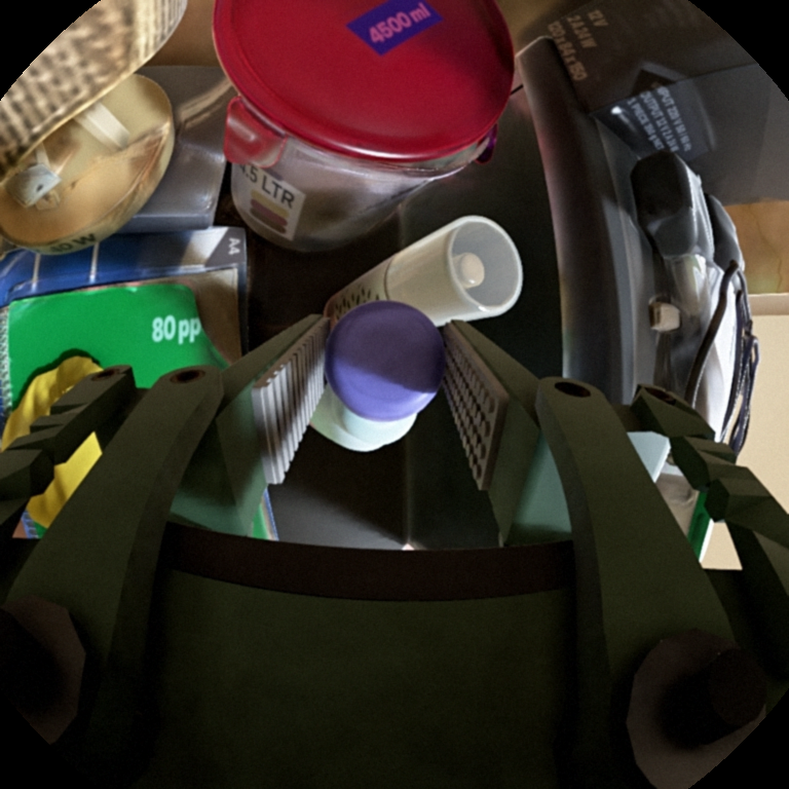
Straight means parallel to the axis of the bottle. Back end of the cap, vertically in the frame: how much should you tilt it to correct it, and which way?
12°, down
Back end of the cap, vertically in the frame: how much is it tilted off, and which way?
12°, up
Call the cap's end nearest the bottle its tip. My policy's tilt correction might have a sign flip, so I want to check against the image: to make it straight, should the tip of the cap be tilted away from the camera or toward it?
The tip should be tilted toward the camera.
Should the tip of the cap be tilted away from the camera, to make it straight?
No
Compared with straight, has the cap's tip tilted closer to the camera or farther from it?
Farther from the camera.
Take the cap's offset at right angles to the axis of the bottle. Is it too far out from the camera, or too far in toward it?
Too far in toward the camera, 10.4 mm.
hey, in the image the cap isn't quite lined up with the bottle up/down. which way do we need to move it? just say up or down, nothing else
down
